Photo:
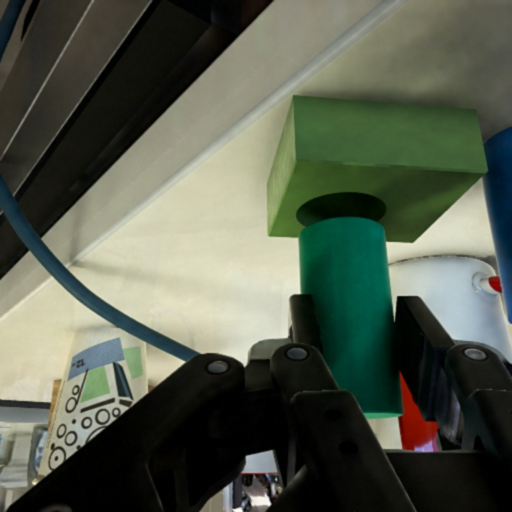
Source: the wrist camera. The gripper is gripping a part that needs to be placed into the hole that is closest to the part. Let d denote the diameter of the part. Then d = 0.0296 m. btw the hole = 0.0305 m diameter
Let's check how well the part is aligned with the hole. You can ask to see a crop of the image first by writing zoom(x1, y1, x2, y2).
zoom(190, 150, 490, 450)
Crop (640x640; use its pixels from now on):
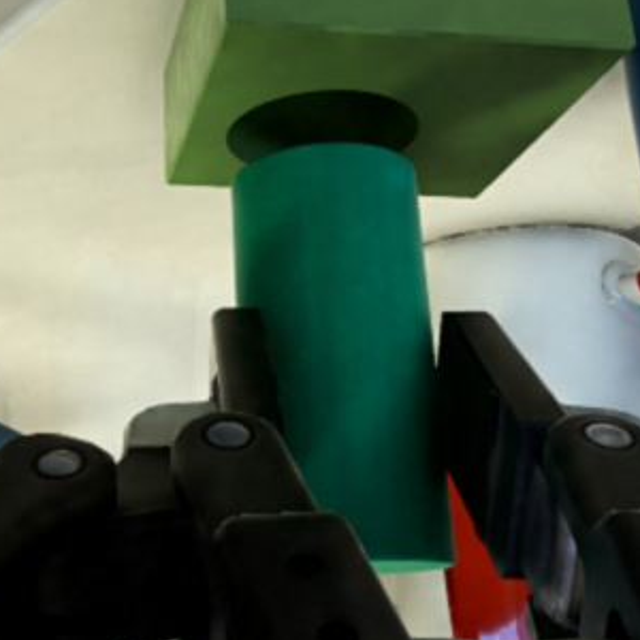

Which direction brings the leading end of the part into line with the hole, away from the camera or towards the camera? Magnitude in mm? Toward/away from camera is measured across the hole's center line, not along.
5.1 mm towards

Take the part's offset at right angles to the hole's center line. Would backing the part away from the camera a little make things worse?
Yes

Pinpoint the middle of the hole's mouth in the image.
(321,135)

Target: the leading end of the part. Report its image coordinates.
(321,179)

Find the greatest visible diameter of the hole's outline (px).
193

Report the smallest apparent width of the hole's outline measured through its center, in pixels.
83

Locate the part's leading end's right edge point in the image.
(415,172)

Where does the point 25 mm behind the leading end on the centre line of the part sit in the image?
(332,328)

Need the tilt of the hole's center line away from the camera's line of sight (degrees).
64

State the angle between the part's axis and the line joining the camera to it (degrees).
67

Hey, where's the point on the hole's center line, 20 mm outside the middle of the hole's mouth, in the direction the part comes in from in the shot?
(330,252)

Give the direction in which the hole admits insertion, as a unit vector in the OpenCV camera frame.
[-0.01, -0.93, 0.37]

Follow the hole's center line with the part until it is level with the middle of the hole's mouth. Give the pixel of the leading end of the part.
(319,149)
